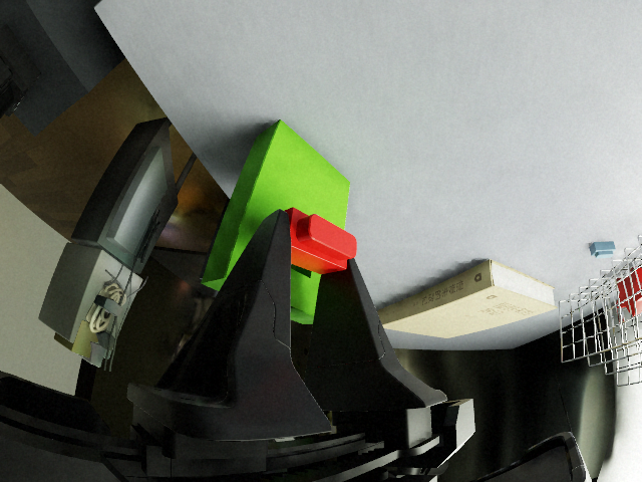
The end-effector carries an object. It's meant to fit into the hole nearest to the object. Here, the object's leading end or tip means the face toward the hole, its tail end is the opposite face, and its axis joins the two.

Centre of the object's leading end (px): (295, 248)
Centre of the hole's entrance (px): (288, 249)
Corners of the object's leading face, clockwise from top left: (267, 217), (323, 244), (320, 274), (261, 252)
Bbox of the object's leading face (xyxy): [261, 217, 323, 274]
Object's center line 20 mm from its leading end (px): (331, 238)
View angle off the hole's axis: 44 degrees

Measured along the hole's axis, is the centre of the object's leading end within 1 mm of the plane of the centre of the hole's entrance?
No
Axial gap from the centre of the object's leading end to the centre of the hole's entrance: 13 mm
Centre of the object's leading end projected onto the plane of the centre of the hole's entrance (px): (275, 253)
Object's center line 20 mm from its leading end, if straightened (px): (332, 237)

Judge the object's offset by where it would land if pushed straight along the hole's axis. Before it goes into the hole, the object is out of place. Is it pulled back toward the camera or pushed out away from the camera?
Pulled back

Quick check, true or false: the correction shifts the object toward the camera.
False

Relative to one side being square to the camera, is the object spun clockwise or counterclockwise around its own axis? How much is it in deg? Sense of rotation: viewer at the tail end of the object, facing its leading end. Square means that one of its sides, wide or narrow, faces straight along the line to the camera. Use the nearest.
Clockwise, 30 degrees

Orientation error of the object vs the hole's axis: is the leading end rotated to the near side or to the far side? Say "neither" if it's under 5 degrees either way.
neither

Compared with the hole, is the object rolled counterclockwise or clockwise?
Counterclockwise
